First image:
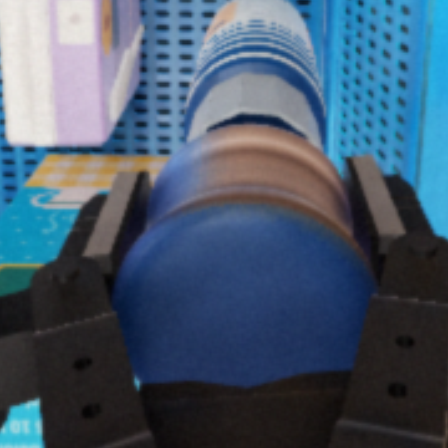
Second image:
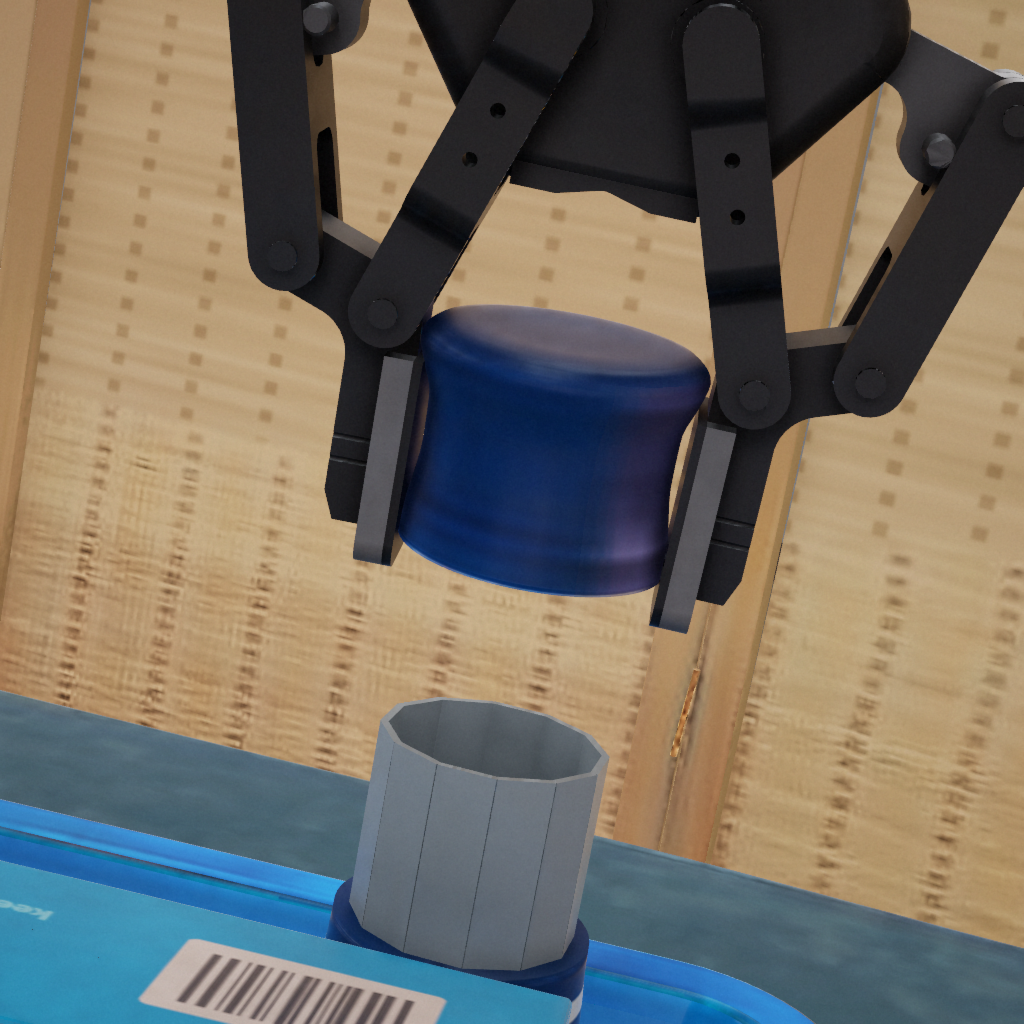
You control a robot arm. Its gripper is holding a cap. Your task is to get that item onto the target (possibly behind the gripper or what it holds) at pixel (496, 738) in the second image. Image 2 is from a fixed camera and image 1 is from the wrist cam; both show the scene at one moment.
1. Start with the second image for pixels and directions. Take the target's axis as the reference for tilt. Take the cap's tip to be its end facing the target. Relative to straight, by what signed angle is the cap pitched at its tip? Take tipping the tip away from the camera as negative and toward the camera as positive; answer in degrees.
-3.1°
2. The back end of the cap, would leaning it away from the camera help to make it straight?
Yes
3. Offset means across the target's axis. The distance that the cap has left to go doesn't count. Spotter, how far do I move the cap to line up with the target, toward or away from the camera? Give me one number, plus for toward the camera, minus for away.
+4.8 mm
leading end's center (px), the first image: [249, 217]
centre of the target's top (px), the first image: [253, 176]
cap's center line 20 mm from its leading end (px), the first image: [247, 268]
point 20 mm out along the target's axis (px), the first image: [252, 209]
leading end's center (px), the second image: [531, 548]
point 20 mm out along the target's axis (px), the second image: [516, 630]
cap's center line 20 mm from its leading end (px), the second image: [551, 439]
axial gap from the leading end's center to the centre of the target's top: 33.7 mm
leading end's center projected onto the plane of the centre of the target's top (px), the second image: [497, 729]
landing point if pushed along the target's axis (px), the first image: [251, 160]
